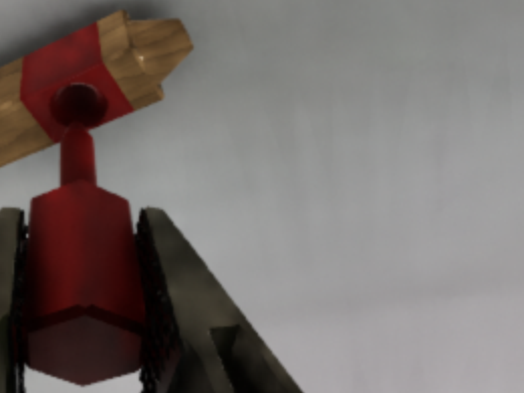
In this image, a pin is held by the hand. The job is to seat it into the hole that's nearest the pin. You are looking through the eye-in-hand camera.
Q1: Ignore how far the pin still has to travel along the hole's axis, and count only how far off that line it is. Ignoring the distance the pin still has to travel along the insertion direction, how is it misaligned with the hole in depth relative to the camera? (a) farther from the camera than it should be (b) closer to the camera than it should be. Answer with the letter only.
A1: a
